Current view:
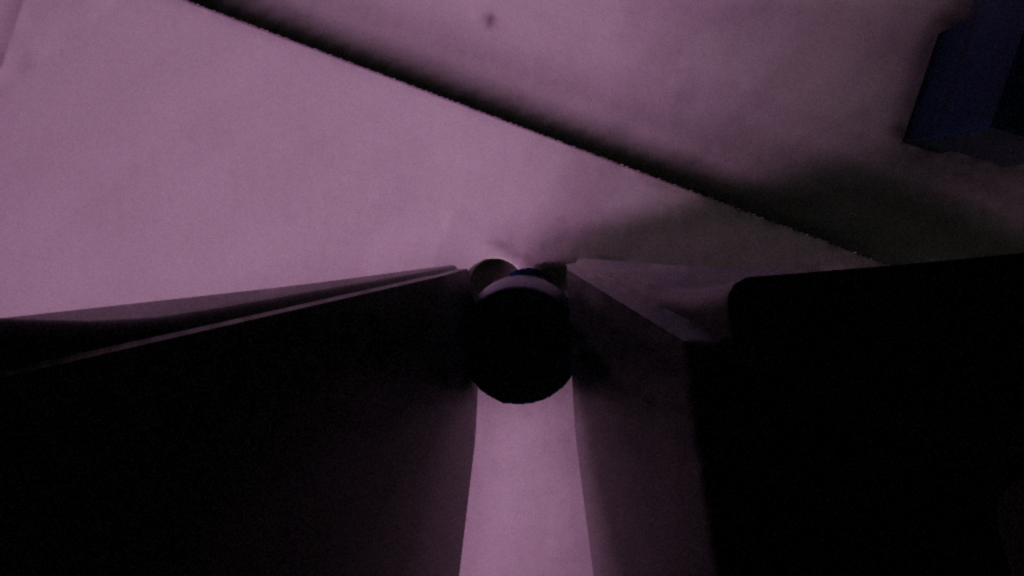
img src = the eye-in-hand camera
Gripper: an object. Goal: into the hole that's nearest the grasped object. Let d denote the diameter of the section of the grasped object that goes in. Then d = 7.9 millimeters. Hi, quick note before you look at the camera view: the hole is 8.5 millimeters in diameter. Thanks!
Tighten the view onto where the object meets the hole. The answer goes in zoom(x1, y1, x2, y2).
zoom(430, 180, 650, 400)
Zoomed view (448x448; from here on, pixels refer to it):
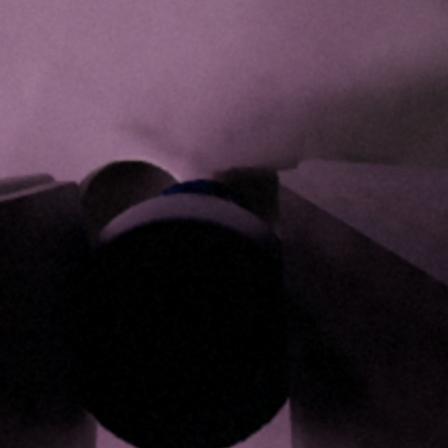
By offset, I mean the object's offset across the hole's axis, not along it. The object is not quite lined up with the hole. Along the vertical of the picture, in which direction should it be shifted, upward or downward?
Upward
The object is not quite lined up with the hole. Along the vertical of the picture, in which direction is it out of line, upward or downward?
Downward
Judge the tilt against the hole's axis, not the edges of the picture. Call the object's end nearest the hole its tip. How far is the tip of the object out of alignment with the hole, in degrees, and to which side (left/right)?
2 degrees, right
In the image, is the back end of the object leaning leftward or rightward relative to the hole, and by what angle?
Leftward, 2°
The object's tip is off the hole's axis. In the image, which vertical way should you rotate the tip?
Down
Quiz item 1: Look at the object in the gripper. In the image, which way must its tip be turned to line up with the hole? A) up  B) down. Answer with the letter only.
B
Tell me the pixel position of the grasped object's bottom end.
(200, 236)
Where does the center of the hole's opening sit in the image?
(131, 223)
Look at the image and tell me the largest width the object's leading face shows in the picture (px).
121 px
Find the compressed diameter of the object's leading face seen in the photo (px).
116 px
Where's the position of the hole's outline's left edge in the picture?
(67, 223)
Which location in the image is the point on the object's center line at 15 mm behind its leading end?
(191, 285)
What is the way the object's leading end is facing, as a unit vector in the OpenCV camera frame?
[0.05, -0.17, 0.98]
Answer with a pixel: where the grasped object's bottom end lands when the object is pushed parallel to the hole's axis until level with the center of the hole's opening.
(200, 233)
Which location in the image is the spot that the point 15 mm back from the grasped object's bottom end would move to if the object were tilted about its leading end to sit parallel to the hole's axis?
(202, 254)
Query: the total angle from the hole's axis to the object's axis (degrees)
7°
